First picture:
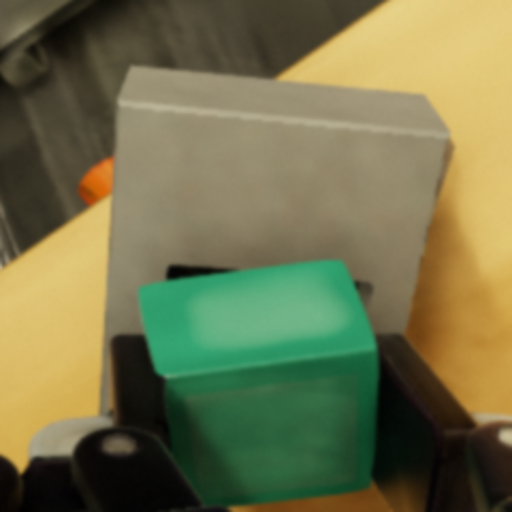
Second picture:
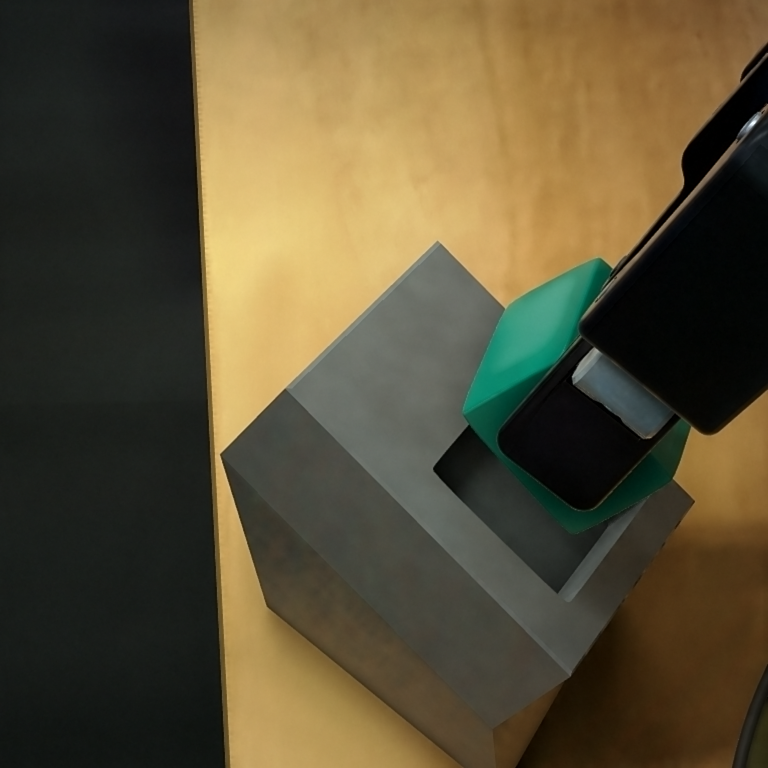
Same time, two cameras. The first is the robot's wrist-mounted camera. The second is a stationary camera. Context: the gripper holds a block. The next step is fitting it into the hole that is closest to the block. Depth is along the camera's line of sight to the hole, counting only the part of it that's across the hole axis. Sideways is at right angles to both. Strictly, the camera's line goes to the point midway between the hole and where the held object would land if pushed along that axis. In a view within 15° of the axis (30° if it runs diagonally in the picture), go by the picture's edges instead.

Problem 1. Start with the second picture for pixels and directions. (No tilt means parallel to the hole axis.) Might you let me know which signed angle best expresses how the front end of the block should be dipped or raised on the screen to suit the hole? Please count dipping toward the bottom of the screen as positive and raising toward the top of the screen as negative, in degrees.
+11°

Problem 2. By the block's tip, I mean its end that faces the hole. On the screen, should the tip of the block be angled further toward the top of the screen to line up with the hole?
No

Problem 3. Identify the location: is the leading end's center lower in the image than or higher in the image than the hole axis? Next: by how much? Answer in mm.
10 mm higher

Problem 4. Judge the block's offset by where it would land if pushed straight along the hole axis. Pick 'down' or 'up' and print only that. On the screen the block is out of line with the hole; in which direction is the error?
up

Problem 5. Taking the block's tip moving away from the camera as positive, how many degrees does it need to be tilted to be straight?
10°

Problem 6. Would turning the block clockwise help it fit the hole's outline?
Yes.

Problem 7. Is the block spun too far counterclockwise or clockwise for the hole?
Counterclockwise

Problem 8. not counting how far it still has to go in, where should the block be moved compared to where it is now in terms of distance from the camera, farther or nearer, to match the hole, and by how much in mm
farther, 5 mm

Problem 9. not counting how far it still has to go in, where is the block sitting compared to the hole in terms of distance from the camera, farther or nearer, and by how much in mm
nearer, 5 mm

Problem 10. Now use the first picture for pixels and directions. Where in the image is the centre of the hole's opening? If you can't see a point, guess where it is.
[258, 357]

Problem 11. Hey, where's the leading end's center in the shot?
[244, 342]

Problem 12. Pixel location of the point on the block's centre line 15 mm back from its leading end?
[255, 401]

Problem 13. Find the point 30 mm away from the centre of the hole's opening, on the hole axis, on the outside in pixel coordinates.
[262, 443]

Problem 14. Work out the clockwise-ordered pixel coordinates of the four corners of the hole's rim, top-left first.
[166, 261], [374, 282], [341, 444], [152, 425]

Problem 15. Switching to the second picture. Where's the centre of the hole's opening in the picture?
[544, 480]

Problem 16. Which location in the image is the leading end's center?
[537, 419]

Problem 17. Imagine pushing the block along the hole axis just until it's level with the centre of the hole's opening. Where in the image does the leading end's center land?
[496, 454]

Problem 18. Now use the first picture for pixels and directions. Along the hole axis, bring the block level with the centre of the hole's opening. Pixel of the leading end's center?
[243, 308]
